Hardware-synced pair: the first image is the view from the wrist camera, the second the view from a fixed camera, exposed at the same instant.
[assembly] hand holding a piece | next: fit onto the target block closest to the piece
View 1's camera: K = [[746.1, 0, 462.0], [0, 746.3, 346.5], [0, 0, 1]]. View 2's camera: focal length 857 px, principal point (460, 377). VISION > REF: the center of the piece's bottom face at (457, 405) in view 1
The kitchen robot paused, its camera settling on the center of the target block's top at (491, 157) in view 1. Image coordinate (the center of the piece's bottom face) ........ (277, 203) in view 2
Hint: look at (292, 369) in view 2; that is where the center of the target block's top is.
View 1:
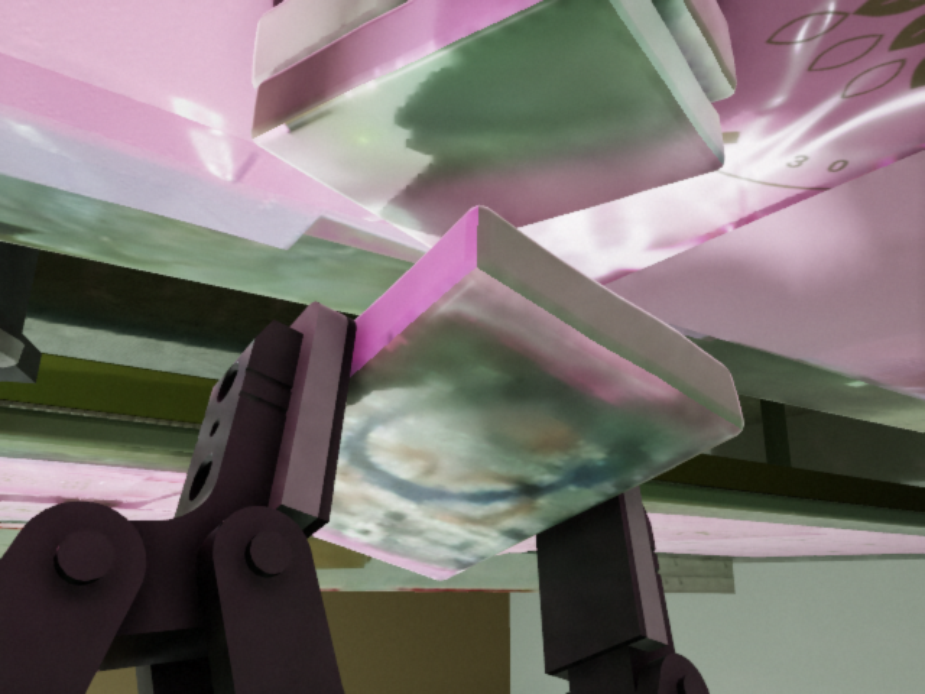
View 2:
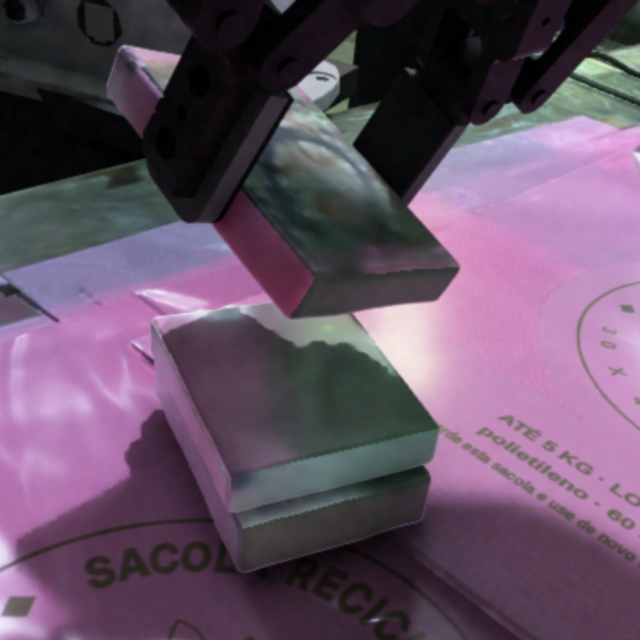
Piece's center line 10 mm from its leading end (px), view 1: (454, 452)
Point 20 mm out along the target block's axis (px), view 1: (491, 252)
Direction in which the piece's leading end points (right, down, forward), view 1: [0.04, -0.76, 0.64]
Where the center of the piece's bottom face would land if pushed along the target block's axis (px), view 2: (266, 351)
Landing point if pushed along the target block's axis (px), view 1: (461, 180)
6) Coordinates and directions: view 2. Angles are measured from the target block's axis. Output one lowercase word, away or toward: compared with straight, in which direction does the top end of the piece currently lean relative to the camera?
toward
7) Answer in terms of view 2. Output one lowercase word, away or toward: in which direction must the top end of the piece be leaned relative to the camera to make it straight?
away
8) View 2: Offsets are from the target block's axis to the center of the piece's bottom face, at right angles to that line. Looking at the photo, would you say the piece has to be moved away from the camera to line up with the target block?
No
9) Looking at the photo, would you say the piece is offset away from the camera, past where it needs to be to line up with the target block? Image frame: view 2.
Yes
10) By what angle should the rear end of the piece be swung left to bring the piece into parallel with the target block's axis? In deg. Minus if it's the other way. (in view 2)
22
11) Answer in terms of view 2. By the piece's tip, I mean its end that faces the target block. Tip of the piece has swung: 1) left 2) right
1
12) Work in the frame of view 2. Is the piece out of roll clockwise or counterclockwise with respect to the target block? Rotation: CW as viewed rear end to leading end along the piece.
Counterclockwise
